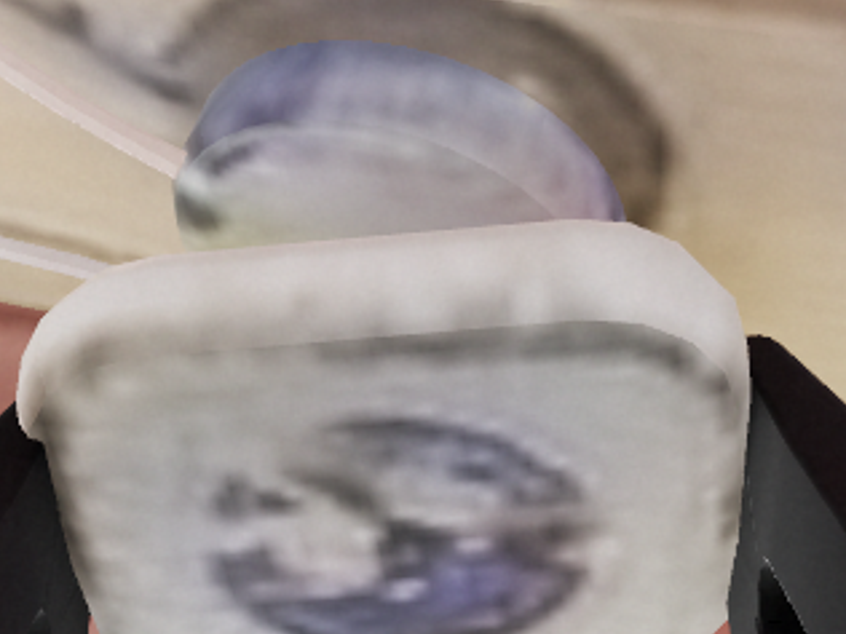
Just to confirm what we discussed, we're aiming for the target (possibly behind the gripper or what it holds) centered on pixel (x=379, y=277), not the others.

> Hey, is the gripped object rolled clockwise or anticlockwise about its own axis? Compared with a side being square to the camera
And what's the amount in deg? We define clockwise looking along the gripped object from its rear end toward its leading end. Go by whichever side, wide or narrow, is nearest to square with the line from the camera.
anticlockwise, 7°
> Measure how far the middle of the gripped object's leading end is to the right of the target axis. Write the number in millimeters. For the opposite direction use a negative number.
4.4
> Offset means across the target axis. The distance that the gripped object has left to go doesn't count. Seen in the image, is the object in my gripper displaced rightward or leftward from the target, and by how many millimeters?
Rightward, 4.4 mm
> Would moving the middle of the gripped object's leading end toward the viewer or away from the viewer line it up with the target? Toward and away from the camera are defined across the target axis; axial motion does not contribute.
away
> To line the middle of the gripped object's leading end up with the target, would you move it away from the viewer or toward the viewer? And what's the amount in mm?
away, 5.0 mm
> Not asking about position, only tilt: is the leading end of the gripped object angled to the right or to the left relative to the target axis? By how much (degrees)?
left, 13°
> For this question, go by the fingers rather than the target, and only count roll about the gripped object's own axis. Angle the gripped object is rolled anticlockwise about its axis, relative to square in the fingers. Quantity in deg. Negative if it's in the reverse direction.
6
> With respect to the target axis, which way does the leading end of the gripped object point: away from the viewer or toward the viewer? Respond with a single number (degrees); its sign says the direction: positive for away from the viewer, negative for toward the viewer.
13
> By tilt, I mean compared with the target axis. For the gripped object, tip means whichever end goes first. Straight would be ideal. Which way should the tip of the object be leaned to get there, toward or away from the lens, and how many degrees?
Toward the lens, 13°
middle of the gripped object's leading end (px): [401, 410]
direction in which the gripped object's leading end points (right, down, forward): [-0.02, -0.60, 0.80]
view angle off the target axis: 58°
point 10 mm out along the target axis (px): [341, 389]
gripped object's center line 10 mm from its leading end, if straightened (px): [360, 544]
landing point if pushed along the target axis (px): [446, 260]
